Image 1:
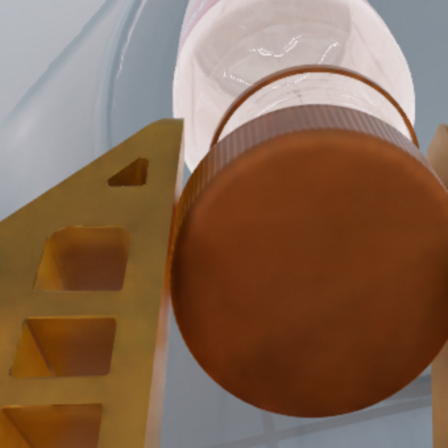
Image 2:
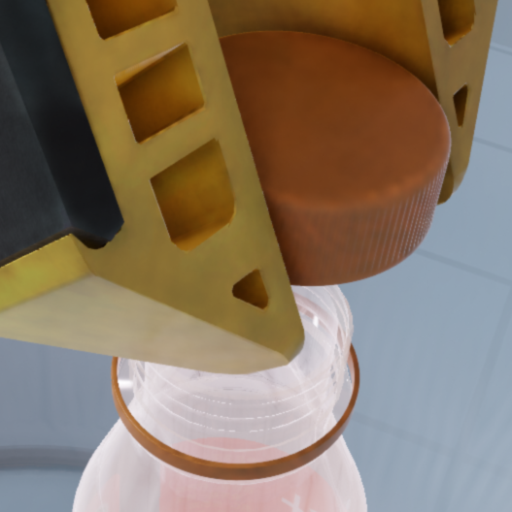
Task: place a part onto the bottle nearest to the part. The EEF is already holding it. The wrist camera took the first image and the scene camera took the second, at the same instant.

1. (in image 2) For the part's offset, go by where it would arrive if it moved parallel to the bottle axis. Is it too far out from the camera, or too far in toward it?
Too far out from the camera, 2 mm.

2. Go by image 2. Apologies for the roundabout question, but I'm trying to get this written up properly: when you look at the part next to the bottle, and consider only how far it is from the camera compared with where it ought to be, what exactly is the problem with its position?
It's too far from the camera
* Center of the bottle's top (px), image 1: (323, 198)
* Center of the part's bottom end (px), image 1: (312, 239)
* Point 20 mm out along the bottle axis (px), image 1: (338, 247)
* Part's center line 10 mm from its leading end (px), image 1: (320, 268)
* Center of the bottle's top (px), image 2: (243, 312)
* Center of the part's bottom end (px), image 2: (293, 184)
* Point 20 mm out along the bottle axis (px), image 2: (253, 214)
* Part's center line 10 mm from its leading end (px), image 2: (302, 127)
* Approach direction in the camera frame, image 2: [-0.15, 0.74, 0.65]
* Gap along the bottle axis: 25 mm
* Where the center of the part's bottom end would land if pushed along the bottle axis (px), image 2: (277, 305)
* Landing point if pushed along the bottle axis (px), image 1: (297, 180)
